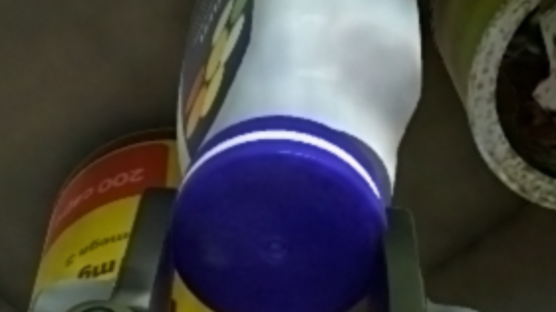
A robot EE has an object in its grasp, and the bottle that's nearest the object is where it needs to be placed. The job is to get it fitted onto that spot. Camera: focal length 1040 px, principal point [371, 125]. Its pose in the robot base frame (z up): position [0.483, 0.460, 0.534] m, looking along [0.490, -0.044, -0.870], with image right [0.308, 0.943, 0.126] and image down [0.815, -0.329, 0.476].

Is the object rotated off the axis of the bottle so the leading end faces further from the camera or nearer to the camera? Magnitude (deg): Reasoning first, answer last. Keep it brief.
Leading end at [282, 205]
10 mm back along its center line: [279, 233]
If it were straight, that would be at [285, 234]
The difference has a component of 1.4 px nearer to the camera
At about 4.4 px/mm, that's 1.4 / 4.4 = 0.3 mm
Its tail end leans asin(0.3 / 10) = 2° that way, so its leading end points further from the camera
=> further, 2°
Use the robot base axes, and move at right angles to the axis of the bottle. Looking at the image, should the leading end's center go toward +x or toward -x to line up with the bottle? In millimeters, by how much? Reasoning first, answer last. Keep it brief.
Move to the right ≈ 5.9 mm, along [0.25, 0.97, 0.00]
Move further from the camera ≈ 2.1 mm, along [0.97, -0.25, 0.00]
x: 5.9 × 0.25 + 2.1 × 0.97 = 3.5 mm
=> +x, 3.5 mm
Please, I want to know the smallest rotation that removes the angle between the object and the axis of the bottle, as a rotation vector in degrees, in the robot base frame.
[-6, 3, 0]
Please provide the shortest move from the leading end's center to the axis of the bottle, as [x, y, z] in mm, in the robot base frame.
[3.5, 5.2, 0.0]
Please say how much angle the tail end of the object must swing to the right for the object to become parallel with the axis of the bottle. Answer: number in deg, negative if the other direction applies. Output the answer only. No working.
+7
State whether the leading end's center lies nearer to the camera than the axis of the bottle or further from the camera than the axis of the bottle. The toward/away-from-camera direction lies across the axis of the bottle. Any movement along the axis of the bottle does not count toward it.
nearer
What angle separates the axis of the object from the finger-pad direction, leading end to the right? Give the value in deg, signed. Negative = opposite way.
+2
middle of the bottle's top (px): [311, 198]
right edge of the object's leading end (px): [384, 198]
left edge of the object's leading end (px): [181, 211]
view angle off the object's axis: 32°
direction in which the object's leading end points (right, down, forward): [-0.01, -0.46, 0.89]
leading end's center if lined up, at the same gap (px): [313, 210]
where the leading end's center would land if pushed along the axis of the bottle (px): [281, 193]
